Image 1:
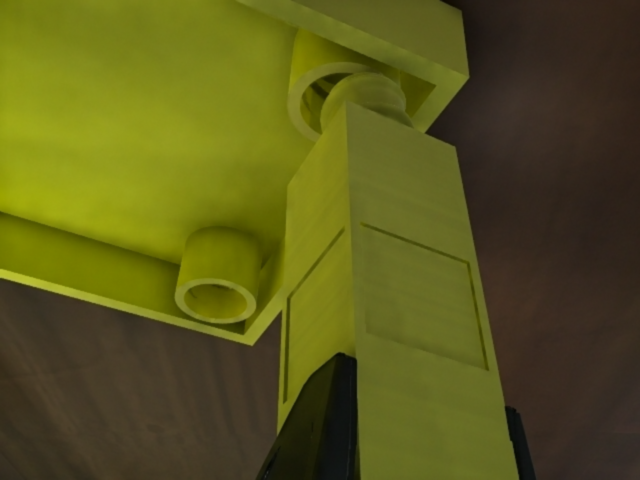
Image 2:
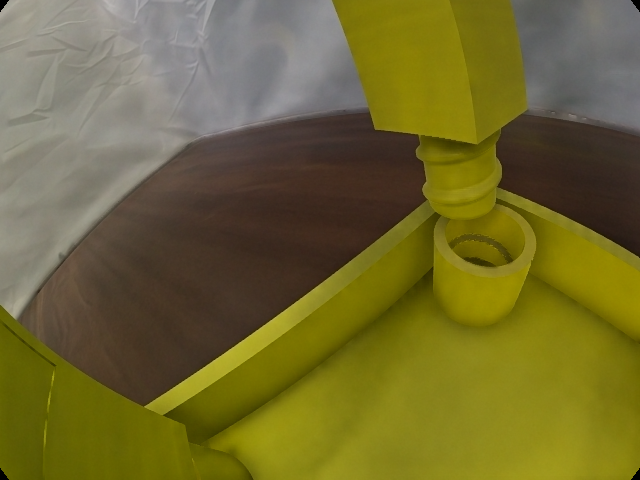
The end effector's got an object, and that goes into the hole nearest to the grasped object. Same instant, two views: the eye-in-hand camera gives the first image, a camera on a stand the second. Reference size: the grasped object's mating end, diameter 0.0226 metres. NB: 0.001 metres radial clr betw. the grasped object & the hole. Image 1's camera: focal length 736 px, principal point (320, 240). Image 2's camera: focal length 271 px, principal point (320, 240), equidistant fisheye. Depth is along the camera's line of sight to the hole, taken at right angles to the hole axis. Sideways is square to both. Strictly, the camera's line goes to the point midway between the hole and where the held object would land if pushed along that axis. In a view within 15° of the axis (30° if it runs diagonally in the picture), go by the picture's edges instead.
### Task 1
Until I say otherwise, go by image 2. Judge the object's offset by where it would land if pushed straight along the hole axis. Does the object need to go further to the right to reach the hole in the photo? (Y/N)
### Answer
Y

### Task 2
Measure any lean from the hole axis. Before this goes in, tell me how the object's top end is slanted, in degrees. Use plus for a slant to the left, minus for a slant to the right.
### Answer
+4°

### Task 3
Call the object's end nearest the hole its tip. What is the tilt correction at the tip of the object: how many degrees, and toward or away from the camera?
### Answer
3° away from the camera

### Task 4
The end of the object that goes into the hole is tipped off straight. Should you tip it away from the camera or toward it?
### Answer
away

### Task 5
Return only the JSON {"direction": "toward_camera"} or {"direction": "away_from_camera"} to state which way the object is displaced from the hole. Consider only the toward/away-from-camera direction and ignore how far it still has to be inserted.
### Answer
{"direction": "away_from_camera"}
